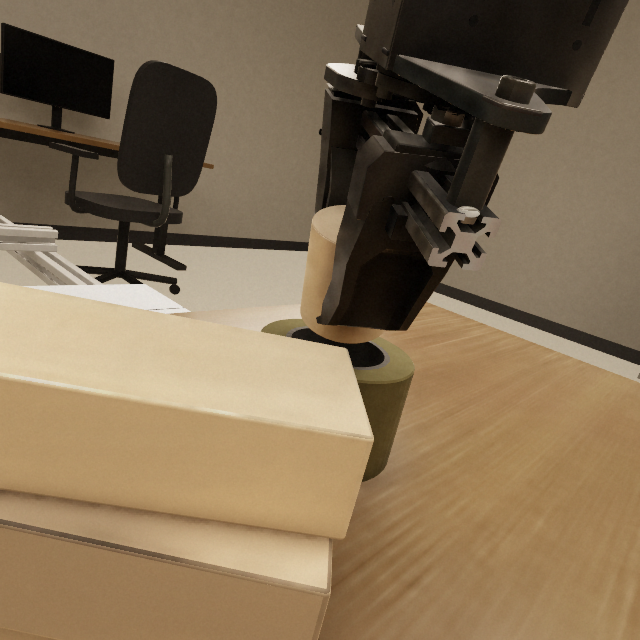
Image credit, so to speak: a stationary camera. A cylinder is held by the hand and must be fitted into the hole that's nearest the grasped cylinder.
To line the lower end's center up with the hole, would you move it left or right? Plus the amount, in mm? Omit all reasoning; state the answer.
Right, 0.5 mm
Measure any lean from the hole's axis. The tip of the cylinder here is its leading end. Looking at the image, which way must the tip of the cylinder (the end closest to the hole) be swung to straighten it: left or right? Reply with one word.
left
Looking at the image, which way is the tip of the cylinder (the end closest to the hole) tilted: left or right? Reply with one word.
right
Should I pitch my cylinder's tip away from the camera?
No.
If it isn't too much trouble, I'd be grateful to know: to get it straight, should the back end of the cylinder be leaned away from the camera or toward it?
Away
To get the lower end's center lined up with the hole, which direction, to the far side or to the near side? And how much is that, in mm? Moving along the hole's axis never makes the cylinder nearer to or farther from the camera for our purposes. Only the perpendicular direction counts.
Far side, 4.1 mm
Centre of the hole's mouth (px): (338, 345)
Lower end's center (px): (343, 314)
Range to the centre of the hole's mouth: 15.8 cm
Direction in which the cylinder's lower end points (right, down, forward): [-0.13, 0.80, 0.59]
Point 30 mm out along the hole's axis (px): (359, 258)
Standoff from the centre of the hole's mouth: 12.0 mm
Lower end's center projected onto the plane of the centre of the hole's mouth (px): (335, 349)
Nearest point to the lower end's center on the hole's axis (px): (346, 312)
